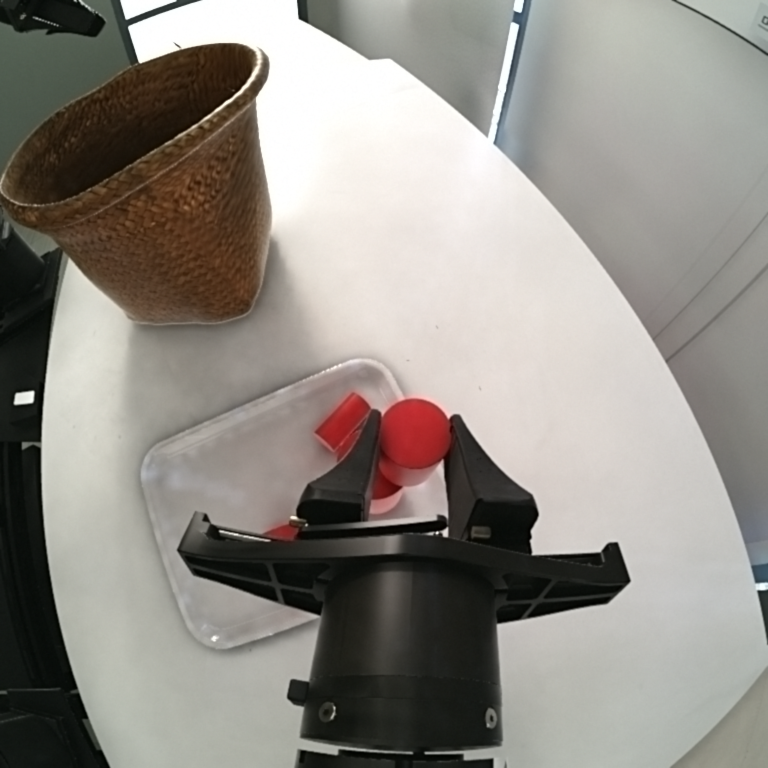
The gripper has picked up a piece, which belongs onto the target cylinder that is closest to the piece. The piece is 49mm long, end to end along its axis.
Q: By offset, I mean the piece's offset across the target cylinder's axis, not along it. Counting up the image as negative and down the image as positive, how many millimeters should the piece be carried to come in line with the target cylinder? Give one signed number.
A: +2 mm

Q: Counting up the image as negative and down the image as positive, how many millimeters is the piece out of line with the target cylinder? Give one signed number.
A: -2 mm

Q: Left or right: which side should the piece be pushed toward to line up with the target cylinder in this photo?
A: left

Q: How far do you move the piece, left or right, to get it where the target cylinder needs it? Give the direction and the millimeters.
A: 20 mm left

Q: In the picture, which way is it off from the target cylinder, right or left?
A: right
